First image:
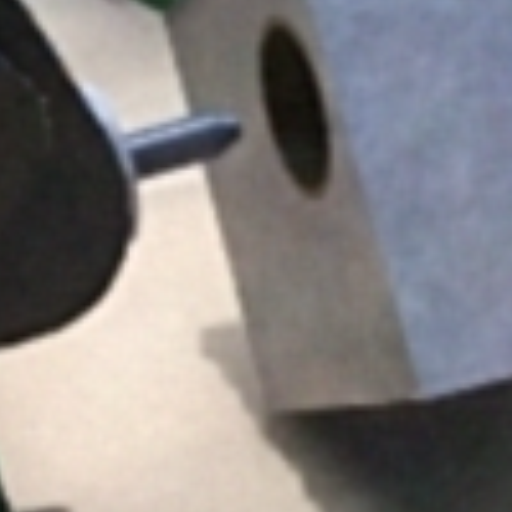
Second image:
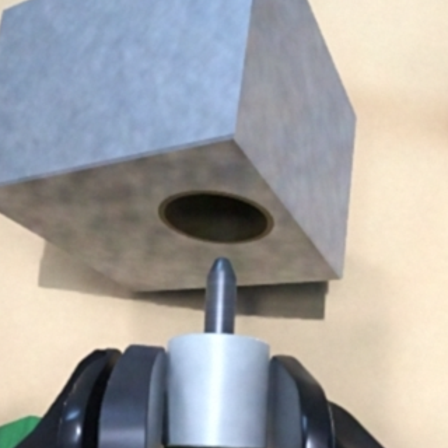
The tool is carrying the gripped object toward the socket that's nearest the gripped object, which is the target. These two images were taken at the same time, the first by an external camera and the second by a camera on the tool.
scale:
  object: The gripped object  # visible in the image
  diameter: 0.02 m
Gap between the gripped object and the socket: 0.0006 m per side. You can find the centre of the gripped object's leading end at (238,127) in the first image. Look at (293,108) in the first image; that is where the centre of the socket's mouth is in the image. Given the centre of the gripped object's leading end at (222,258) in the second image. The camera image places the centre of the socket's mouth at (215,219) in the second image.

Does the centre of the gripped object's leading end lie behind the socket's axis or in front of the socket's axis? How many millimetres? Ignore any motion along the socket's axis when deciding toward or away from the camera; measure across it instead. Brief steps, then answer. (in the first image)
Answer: The first image: leading end at (238,127), socket at (293,108)
The second image: leading end at (222,258), socket at (215,219)
Let g be the gap along the axis, d the offset away from the first image's camera, and s the offset downward in the first image
s ≈ 0.9 mm
In the first image it looks 7.0 mm out along the axis: 0.94 g + 0.33 d = 7.0
In the second image it looks 2.4 mm across the axis (right is positive): -0.91 d + 0.41 s = 2.4
Solving: g = 8.2 mm, d = -2.2 mm
=> in front, 2.2 mm

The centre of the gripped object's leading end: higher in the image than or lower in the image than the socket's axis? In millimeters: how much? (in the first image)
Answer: lower, 0.9 mm

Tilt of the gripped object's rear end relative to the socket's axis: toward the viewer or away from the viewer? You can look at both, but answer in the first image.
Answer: toward
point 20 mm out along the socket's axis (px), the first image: (141,141)
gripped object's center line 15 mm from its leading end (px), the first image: (126,160)
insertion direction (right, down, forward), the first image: [0.96, -0.19, 0.19]
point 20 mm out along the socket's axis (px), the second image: (203,314)
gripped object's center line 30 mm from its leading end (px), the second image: (215,408)
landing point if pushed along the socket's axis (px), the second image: (227,221)
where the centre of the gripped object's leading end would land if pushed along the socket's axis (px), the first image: (300,113)

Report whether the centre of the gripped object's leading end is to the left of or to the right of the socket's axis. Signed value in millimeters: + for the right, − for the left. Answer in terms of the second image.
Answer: +2.4

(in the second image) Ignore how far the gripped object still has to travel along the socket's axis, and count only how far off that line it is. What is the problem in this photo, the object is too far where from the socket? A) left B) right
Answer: B
